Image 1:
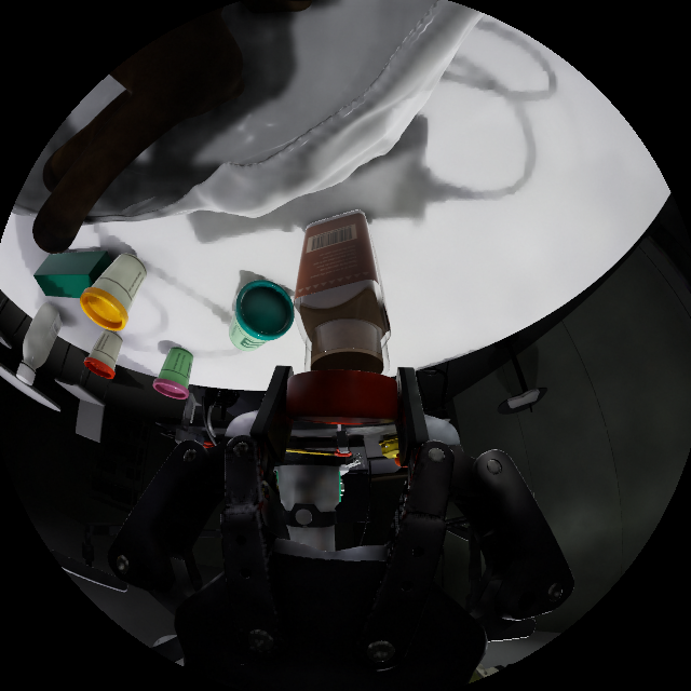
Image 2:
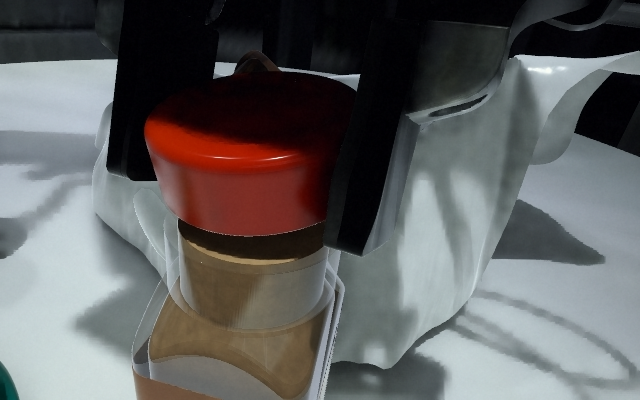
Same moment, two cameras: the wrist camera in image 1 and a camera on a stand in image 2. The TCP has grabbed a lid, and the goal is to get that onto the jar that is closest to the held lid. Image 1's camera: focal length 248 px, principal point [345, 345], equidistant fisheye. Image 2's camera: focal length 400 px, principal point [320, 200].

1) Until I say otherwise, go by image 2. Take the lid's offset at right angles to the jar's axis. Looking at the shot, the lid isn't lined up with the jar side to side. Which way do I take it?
Left

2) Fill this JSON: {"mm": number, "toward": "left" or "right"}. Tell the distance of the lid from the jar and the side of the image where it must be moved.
{"mm": 1, "toward": "left"}

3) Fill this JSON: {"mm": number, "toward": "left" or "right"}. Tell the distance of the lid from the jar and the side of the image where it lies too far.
{"mm": 1, "toward": "right"}

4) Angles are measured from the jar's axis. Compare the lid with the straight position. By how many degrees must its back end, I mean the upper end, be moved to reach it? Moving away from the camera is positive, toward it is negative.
+8°

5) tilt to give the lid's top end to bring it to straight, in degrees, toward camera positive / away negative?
-8°

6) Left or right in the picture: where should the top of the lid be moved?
Right

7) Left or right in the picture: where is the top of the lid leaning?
Left

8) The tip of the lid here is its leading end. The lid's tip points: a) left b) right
b

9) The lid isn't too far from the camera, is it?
Yes, it is.

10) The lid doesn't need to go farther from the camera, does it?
No, it doesn't.
